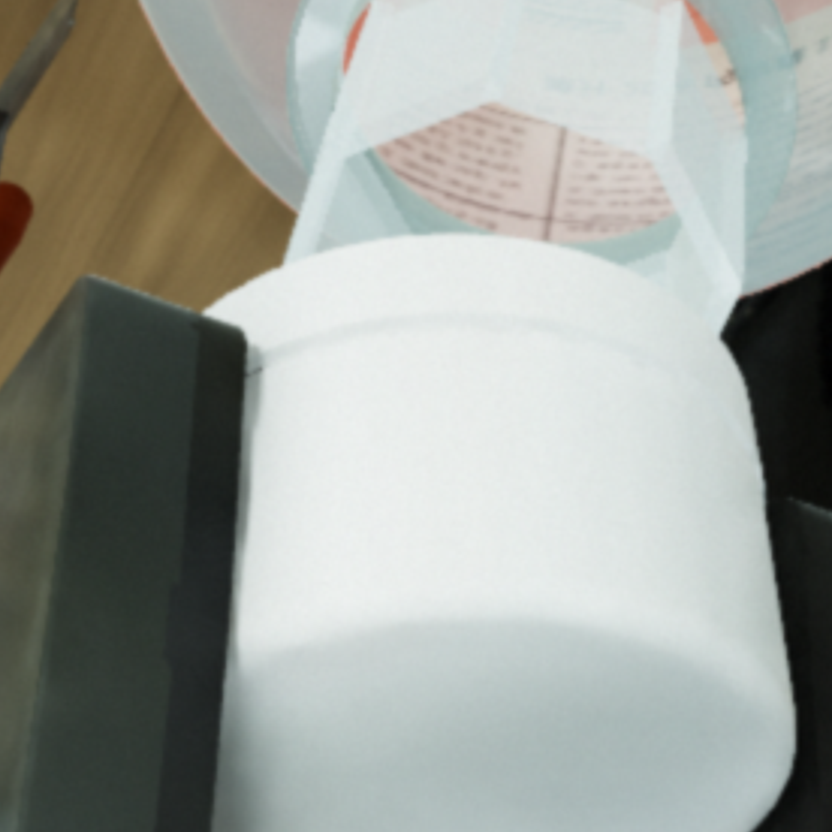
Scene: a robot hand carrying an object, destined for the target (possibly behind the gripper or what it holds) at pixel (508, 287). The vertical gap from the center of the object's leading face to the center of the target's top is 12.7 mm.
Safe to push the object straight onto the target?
Not yet. Swing the object's back end 10° left and 10° to the near side, pivoting on its leading end. Move the object 1.5 mm right and 1.9 mm to the near side. Then slide it straight on.
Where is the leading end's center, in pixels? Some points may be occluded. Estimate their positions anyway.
[448, 449]
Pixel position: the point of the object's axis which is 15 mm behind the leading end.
[457, 695]
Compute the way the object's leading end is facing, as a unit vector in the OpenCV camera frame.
[-0.10, -0.77, 0.63]
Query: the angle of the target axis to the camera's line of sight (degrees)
34
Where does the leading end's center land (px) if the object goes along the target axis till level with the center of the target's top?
[477, 309]
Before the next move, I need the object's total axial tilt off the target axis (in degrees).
14
